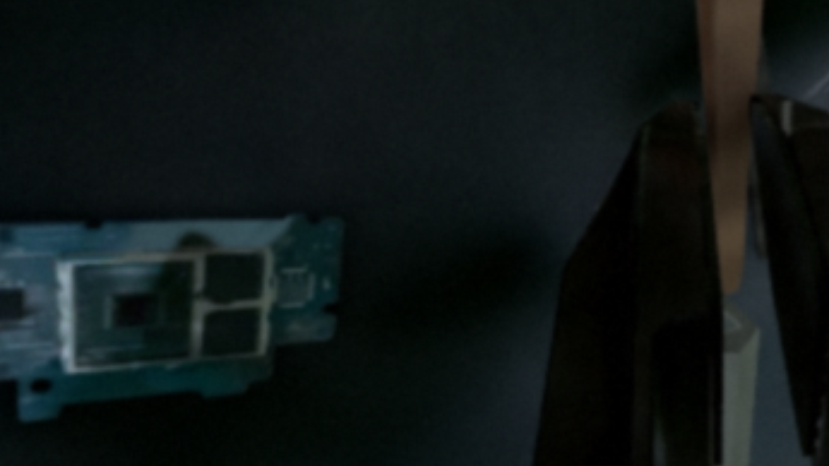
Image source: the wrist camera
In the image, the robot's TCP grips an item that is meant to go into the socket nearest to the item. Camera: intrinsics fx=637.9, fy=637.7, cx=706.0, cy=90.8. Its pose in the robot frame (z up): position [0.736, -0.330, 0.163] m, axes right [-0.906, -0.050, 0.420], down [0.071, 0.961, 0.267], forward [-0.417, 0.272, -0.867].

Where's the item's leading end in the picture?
[728, 288]
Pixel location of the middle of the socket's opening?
[713, 326]
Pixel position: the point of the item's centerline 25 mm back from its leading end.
[728, 184]
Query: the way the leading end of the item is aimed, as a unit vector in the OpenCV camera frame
[0.02, 0.89, 0.46]
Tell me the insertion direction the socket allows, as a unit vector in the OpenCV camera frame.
[-0.05, 0.96, 0.27]
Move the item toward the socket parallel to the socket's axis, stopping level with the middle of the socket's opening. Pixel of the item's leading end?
[725, 335]
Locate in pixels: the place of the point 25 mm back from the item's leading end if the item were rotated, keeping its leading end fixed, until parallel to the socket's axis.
[736, 171]
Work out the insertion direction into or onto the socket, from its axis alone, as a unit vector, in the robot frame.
[0.00, 1.00, 0.00]
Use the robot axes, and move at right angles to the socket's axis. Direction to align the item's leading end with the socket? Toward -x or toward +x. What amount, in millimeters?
+x, 1.1 mm
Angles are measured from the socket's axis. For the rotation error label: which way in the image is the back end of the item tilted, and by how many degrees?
Left, 3°
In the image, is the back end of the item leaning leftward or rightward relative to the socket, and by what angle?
Leftward, 3°
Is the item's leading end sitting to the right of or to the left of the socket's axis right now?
Right
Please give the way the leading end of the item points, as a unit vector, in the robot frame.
[-0.14, 0.98, -0.15]
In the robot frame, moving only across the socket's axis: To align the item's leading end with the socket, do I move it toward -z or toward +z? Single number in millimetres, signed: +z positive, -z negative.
-3.6
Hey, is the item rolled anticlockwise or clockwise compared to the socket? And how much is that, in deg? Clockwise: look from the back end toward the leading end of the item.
0°
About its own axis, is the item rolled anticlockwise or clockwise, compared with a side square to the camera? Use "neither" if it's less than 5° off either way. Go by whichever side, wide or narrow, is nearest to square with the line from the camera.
Anticlockwise
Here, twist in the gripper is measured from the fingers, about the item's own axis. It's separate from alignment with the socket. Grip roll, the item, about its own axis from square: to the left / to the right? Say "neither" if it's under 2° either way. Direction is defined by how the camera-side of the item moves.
Right
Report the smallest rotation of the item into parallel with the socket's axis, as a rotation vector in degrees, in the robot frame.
[9, 0, -8]
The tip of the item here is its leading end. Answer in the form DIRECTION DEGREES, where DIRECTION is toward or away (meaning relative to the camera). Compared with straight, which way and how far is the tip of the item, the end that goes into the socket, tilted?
away 12
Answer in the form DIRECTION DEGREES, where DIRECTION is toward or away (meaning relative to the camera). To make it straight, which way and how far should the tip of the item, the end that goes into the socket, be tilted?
toward 12
